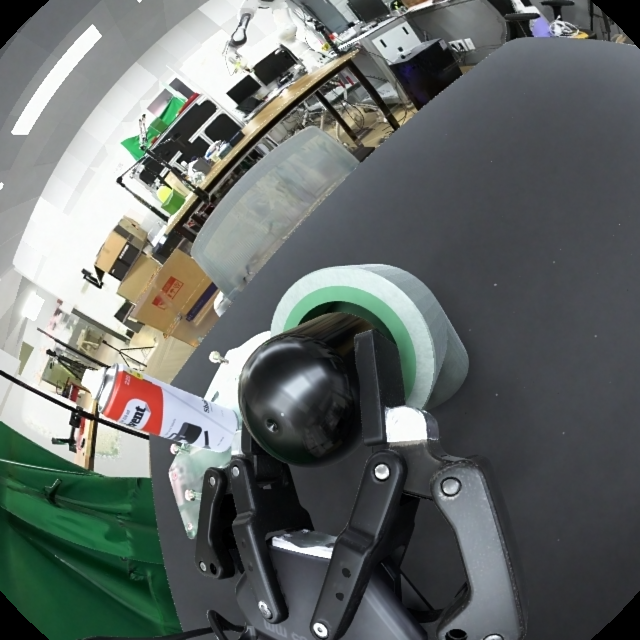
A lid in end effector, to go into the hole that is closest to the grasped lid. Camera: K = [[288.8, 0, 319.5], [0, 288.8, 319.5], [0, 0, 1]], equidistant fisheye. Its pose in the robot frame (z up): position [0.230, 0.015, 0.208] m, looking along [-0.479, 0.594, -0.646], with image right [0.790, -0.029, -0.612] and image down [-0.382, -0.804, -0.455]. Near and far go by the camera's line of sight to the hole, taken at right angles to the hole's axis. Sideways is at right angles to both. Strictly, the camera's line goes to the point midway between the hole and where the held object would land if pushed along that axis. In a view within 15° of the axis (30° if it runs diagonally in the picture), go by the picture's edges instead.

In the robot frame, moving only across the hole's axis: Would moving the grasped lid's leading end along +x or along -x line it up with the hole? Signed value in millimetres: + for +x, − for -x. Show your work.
Move down in the image ≈ -3.2 mm, along [0.25, -0.75, -0.61]
Move farther from the camera ≈ -0.2 mm, along [-0.97, -0.15, -0.21]
x: -3.2 × 0.25 + -0.2 × -0.97 = -0.6 mm
Final answer: -0.6
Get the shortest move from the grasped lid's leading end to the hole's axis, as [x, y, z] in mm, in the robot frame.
[-0.6, 2.4, 2.0]
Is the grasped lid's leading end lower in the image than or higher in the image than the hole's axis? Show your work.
Leading end at (342, 369), hole at (341, 361)
Gap along the axis ≈ 3.0 mm
Pushed straight in, it lands at (345, 367)
Its miss has a component of 6.8 px down in the image
Scale that way ≈ 2.11 px/mm
Offset = 6.8 / 2.11 = 3.2 mm
Final answer: lower
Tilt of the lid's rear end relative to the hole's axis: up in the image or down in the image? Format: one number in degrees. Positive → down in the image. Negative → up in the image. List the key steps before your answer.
Leading end at (342, 369)
50 mm back along its center line: (277, 421)
If it were straight, that would be at (275, 419)
The difference has a component of 2.5 px down in the image
At about 3.05 px/mm, that's 2.5 / 3.05 = 0.8 mm
Its rear end leans asin(0.8 / 50) = 1° that way, so its leading end points up in the image
Final answer: +1
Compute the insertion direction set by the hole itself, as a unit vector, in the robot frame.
[0.07, 0.64, -0.76]
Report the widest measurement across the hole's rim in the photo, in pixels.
120
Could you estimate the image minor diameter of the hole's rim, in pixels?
102
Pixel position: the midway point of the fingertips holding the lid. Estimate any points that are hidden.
(312, 353)
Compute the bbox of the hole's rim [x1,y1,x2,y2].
[291, 301, 400, 415]
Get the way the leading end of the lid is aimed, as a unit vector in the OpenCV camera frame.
[0.49, -0.20, 0.85]
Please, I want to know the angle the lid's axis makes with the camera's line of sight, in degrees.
33
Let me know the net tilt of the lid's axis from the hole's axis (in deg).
1
